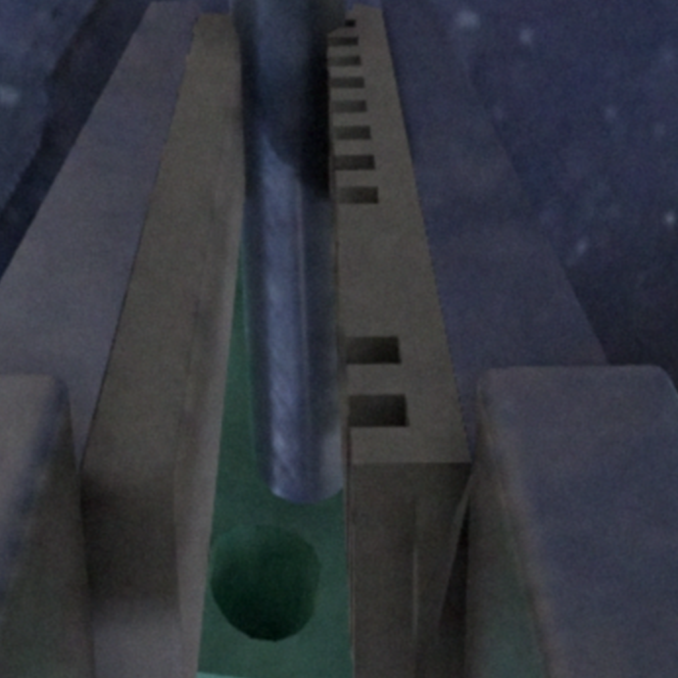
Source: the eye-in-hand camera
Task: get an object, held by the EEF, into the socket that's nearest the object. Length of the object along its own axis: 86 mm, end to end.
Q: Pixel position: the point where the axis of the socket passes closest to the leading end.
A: (282, 497)
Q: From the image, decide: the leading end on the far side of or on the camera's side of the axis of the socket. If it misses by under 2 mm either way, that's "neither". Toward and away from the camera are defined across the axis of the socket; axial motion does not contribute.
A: Far side
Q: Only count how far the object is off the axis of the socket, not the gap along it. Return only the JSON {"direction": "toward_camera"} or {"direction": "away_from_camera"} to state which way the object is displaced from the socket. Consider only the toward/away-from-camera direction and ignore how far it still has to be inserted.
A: {"direction": "away_from_camera"}
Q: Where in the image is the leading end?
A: (305, 460)
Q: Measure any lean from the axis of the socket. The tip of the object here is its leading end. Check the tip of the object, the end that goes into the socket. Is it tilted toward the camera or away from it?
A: Away from it
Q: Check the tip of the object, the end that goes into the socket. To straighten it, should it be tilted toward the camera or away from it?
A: Toward the camera
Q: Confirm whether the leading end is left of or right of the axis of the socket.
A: Right
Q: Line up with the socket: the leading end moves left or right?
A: Left
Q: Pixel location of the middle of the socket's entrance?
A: (265, 579)
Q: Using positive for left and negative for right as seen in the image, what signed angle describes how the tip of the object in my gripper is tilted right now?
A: -11°
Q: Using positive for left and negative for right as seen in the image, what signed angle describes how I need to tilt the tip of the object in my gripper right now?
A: 11°
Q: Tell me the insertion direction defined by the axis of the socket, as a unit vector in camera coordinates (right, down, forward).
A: [-0.17, 0.92, 0.36]
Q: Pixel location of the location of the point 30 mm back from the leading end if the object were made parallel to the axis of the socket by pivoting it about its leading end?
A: (379, 107)
